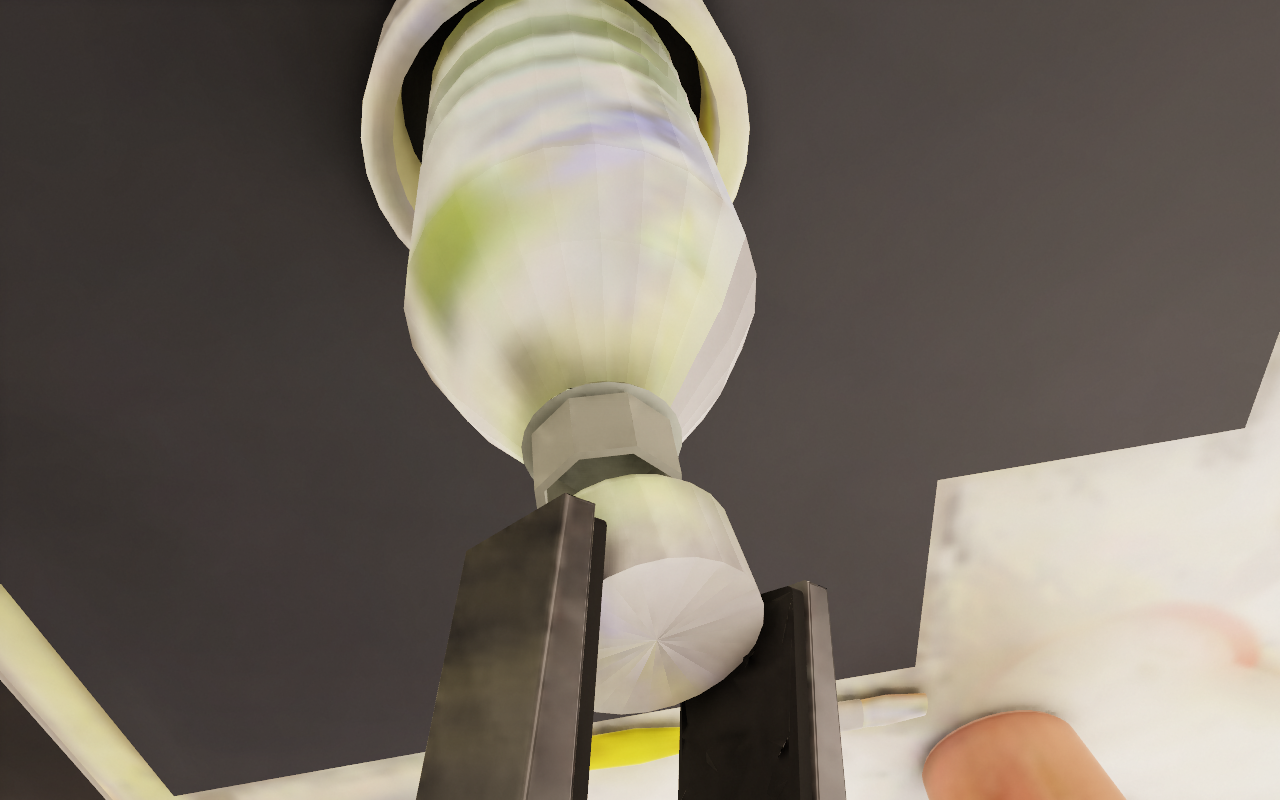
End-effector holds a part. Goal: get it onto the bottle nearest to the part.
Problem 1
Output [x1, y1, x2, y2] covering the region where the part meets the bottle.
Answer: [400, 320, 830, 750]
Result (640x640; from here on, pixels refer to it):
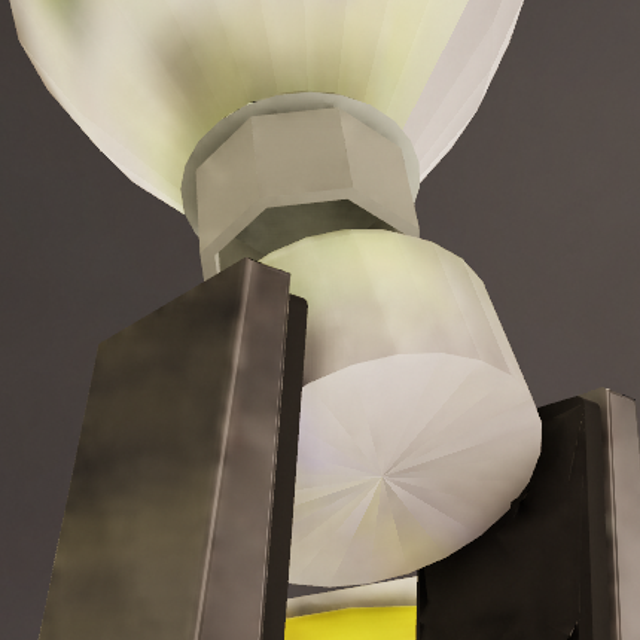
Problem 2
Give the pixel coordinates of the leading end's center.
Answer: [334, 339]
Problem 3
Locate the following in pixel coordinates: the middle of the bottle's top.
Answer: [311, 273]
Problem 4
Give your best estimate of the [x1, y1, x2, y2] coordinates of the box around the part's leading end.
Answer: [182, 220, 478, 446]
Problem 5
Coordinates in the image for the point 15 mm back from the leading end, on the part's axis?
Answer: [377, 464]
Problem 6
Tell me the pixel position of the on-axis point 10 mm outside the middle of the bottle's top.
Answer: [321, 347]
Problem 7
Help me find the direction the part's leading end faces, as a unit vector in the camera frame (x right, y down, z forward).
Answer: [-0.25, -0.57, 0.78]
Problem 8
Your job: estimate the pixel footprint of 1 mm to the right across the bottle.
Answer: 9.9
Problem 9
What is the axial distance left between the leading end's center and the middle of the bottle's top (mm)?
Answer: 14 mm
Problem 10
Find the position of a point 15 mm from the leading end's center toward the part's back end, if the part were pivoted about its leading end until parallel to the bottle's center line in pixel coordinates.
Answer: [353, 472]
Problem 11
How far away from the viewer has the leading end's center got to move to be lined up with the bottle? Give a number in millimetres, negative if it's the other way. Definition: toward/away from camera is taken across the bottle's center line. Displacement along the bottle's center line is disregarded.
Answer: +5
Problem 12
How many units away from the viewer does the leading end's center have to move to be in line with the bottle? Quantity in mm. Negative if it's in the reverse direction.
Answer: +5
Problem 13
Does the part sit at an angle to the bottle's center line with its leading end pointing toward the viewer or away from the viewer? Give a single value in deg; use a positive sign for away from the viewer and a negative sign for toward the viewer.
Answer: +1
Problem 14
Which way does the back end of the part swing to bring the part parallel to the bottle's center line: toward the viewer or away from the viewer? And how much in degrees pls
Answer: Away, 1°
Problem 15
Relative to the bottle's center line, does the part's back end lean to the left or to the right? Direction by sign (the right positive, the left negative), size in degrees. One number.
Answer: +8
